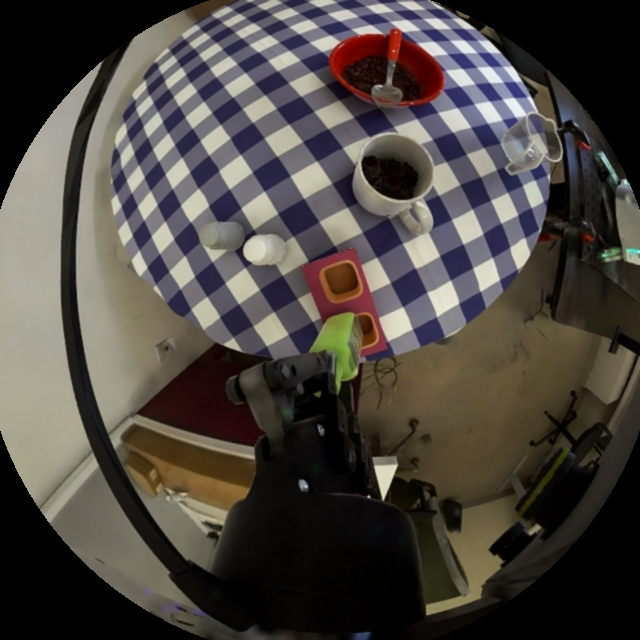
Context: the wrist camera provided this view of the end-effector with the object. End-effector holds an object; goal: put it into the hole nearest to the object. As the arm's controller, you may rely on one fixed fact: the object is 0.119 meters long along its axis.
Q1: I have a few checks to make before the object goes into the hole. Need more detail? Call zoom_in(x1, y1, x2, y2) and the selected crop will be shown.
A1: zoom_in(280, 270, 400, 390)
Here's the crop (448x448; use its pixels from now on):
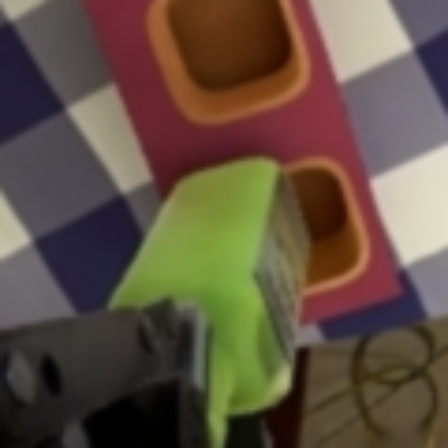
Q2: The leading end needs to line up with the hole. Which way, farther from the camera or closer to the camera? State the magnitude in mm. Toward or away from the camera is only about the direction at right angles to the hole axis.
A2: Farther, 10 mm
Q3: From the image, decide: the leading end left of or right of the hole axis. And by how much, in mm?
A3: Left, 17 mm
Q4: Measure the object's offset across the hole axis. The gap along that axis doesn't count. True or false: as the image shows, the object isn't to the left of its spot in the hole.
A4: False
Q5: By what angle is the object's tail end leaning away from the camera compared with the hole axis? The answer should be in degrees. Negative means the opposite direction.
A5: 3.2
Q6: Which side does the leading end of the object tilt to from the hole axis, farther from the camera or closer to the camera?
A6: Closer
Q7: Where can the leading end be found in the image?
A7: (241, 220)
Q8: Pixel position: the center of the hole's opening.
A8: (295, 232)
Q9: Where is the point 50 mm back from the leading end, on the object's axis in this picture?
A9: (217, 295)
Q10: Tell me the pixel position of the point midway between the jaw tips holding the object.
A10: (191, 383)
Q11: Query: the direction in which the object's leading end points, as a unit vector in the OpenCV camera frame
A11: [0.23, -0.37, 0.90]
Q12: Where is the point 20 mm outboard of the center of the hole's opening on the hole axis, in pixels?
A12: (299, 255)
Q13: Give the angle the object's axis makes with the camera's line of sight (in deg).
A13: 25.2°
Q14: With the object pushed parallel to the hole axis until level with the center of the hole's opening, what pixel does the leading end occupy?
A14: (241, 208)
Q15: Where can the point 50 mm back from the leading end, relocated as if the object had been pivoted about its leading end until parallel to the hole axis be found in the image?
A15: (243, 284)
